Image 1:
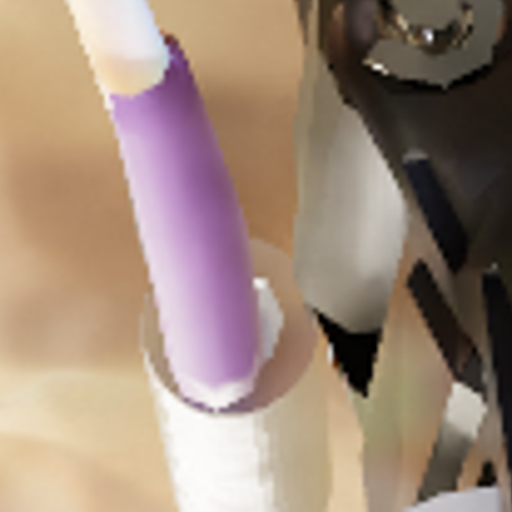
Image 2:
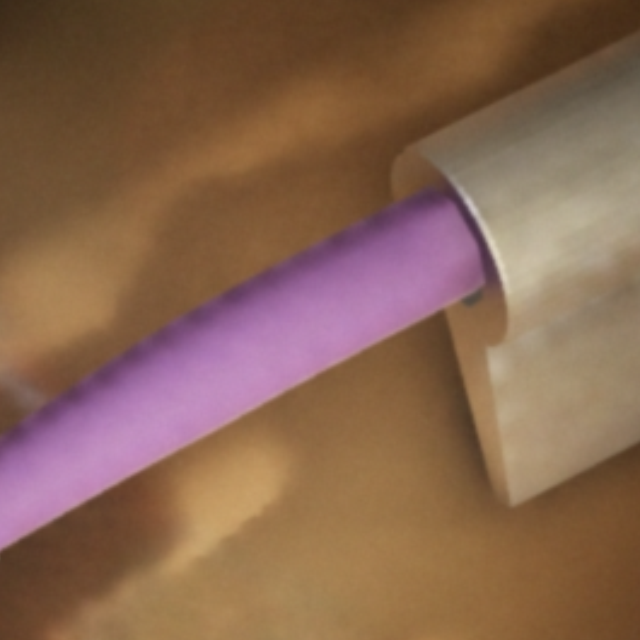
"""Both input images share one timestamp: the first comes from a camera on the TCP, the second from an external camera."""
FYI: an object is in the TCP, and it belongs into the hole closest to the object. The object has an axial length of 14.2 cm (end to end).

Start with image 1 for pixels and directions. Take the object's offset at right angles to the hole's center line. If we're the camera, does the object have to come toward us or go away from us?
away from us
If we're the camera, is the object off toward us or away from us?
toward us
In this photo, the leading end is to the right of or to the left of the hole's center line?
Left
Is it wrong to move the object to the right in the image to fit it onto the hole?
No
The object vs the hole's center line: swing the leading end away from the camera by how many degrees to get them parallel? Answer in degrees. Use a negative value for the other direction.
1
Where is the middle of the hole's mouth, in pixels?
x=229, y=320
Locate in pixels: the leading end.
x=216, y=357
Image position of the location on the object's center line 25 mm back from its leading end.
x=199, y=255
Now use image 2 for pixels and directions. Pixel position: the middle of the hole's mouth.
x=446, y=250
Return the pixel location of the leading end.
x=453, y=238
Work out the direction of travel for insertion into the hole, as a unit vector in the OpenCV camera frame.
[0.89, -0.45, 0.04]
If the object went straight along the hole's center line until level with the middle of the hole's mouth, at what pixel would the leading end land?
x=458, y=236
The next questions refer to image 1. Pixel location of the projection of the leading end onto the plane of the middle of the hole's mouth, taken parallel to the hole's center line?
x=216, y=359
